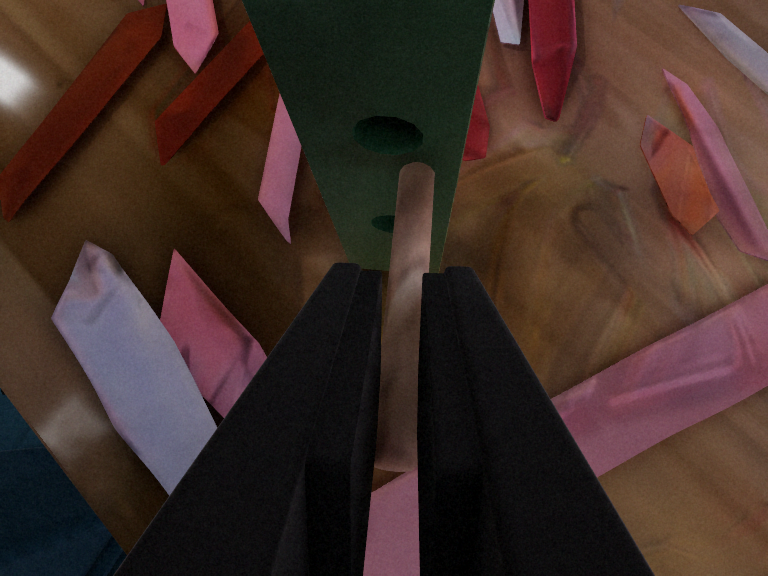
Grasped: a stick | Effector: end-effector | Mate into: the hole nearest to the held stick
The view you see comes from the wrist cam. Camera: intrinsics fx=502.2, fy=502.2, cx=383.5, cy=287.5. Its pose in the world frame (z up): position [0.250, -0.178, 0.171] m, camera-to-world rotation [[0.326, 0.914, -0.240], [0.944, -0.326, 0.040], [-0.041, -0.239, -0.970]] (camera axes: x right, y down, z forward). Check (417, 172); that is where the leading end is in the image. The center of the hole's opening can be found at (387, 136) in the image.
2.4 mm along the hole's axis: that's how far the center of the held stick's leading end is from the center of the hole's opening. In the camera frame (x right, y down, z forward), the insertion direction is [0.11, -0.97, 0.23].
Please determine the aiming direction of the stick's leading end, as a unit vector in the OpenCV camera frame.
[0.09, -0.87, 0.49]

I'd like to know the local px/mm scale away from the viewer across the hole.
2.9

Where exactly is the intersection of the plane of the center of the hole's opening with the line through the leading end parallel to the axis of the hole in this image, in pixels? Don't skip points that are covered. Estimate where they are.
(418, 161)

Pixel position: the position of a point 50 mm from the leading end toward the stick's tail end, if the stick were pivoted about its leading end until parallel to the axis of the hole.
(390, 440)

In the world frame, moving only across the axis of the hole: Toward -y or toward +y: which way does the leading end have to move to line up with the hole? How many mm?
-y, 5.2 mm

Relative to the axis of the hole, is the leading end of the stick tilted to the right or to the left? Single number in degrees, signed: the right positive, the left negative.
0

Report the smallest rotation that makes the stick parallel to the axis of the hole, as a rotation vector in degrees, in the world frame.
[7, 14, -1]

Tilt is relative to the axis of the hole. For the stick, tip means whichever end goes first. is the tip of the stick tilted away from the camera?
yes

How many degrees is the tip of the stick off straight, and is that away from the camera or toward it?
15°, away from the camera

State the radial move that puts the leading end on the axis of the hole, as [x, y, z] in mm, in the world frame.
[-2.4, -5.2, 8.1]

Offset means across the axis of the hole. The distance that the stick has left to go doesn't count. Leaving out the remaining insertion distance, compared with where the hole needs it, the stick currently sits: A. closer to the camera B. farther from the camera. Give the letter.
B

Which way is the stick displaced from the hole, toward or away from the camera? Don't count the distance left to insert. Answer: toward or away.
away

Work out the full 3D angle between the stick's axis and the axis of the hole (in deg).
15°
